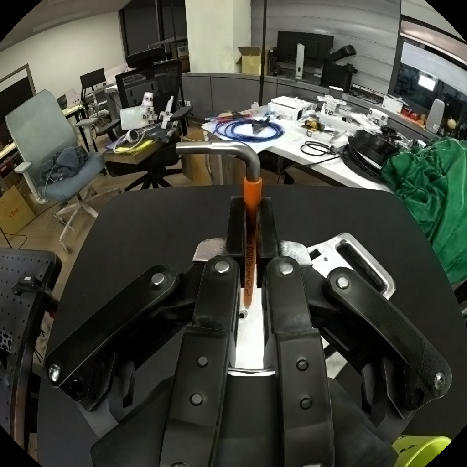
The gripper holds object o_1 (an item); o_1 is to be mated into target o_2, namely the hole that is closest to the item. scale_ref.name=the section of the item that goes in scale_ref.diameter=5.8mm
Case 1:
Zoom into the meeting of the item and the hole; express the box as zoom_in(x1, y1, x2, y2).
zoom_in(190, 260, 290, 360)
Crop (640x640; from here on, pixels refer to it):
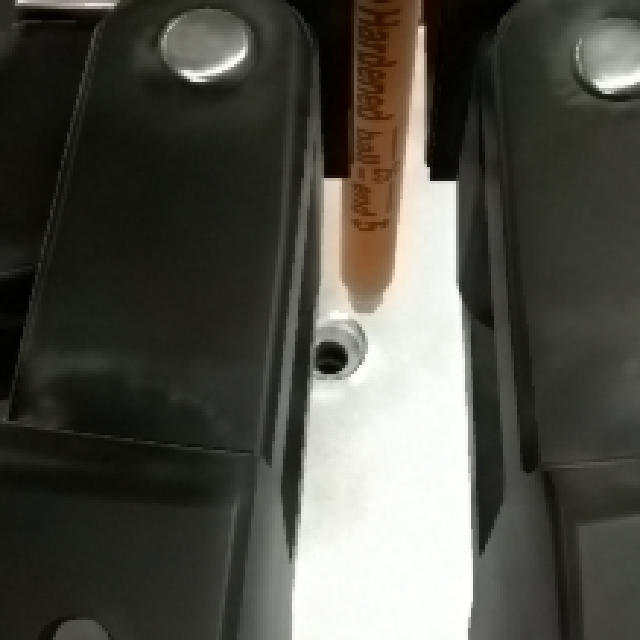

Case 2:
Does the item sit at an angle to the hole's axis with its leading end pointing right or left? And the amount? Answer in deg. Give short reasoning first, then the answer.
Leading end at [364, 301]
50 mm back along its center line: [372, 147]
If it were straight, that would be at [380, 152]
The difference has a component of 7.7 px left
At about 8.49 px/mm, that's 7.7 / 8.49 = 0.9 mm
Its tail end leans asin(0.9 / 50) = 1° that way, so its leading end points right
Answer: right, 1°

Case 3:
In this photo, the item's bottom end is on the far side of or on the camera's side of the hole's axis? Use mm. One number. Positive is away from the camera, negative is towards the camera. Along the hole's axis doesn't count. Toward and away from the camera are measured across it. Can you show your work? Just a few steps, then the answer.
Leading end at [364, 301], hole at [330, 345]
Gap along the axis ≈ 35.2 mm
Pushed straight in, it lands at [357, 371]
Its miss has a component of 23.7 px towards the camera
Scale that way ≈ 5.32 px/mm
Offset = 23.7 / 5.32 = 4.5 mm
Answer: -4.5
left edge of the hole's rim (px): [296, 343]
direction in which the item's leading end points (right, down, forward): [0.04, 0.66, 0.75]
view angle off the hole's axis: 19°
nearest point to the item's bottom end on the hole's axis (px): [333, 272]
